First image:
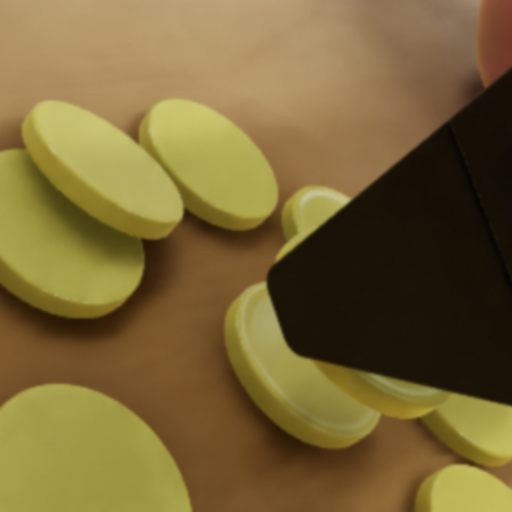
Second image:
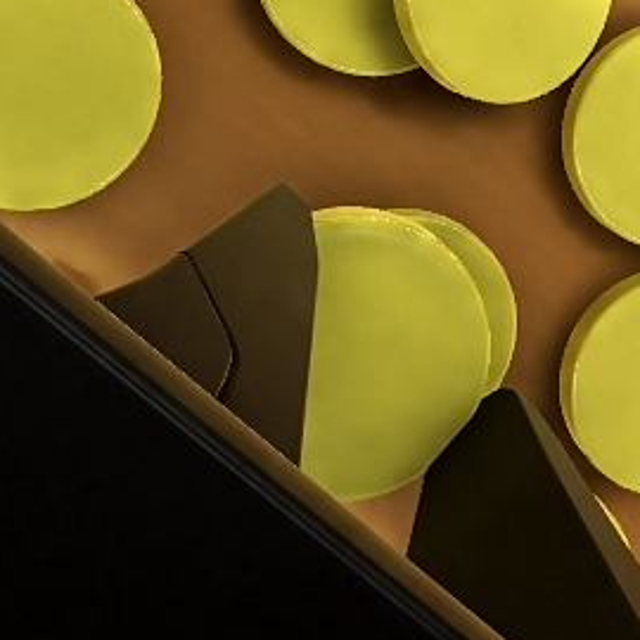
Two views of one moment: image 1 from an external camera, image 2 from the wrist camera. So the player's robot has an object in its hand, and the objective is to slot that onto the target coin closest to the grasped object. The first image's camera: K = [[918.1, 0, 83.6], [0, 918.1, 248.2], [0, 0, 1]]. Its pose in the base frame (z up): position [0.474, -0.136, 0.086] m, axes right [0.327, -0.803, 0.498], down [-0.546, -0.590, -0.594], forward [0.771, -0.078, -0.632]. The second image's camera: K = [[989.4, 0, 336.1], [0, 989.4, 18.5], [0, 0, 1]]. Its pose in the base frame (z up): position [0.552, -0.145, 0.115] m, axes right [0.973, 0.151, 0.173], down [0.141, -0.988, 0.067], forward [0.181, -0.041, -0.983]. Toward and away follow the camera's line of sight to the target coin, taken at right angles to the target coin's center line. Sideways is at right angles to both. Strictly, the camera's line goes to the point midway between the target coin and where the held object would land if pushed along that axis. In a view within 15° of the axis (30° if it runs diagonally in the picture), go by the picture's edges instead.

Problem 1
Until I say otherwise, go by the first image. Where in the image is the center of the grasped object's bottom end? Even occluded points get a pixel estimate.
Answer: [356, 325]

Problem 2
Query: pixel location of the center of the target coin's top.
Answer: [312, 355]

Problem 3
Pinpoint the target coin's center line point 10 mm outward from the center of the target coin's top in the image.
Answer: [356, 319]

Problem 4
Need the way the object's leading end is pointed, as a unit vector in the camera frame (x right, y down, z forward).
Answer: [-0.49, 0.60, 0.63]

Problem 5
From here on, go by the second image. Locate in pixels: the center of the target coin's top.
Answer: [404, 333]

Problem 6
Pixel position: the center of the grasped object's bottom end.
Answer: [343, 346]

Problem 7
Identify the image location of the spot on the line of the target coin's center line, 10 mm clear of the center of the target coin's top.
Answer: [426, 368]

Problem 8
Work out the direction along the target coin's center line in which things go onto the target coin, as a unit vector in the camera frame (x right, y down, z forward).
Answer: [-0.17, -0.07, 0.98]

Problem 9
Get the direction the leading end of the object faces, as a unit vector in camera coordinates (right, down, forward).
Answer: [-0.18, -0.06, 0.98]

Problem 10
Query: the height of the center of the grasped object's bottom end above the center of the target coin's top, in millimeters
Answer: 17 mm

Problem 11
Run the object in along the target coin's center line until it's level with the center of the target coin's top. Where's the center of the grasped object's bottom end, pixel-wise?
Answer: [317, 290]

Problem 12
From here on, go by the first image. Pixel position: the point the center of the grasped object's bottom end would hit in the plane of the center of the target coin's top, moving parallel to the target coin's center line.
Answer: [278, 386]

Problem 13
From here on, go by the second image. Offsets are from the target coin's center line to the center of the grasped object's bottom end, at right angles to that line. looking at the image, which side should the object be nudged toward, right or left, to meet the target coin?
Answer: right

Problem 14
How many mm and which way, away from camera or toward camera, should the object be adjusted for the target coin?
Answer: 10 mm away from the camera.

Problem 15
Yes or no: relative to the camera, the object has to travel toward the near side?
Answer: No

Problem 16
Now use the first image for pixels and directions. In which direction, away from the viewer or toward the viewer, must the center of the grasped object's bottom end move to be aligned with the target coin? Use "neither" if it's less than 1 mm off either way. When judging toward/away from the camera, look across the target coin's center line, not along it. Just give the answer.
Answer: Away

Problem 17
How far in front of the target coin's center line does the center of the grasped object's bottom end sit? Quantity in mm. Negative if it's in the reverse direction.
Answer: 12
